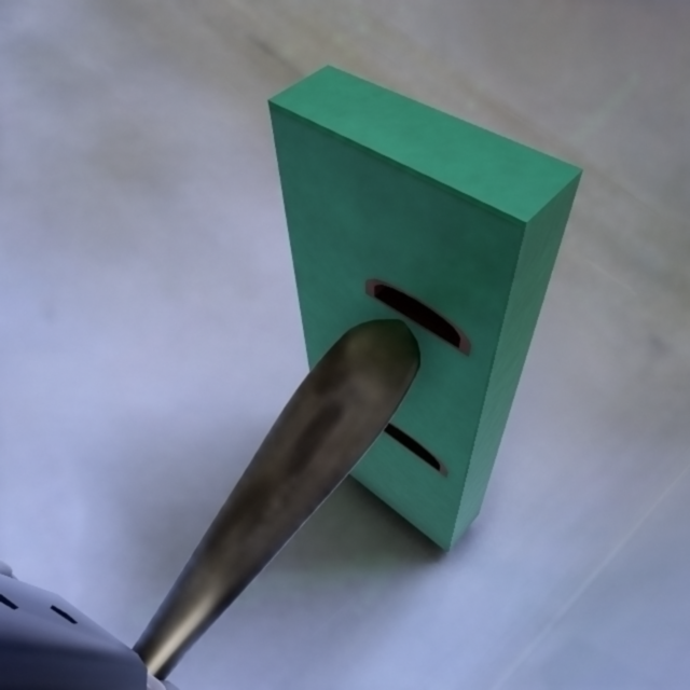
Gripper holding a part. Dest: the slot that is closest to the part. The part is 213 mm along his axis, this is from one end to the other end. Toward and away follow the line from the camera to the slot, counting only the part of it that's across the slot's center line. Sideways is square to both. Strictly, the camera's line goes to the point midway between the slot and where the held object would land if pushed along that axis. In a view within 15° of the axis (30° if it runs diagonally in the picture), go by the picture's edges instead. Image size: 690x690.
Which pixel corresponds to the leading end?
[400, 322]
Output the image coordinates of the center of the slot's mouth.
[415, 311]
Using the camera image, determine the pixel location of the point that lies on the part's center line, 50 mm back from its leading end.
[268, 507]
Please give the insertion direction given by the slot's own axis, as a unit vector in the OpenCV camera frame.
[0.67, -0.60, 0.44]
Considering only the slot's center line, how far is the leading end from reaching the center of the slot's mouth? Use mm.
5.1 mm
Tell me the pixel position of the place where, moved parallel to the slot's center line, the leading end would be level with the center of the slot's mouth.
[414, 309]
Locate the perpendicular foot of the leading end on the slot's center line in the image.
[401, 323]
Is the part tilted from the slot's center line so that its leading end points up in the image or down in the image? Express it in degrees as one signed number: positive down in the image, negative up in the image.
-10.5
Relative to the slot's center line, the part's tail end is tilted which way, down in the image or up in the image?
down
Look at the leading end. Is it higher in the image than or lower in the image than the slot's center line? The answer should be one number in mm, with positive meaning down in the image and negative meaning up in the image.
-0.5
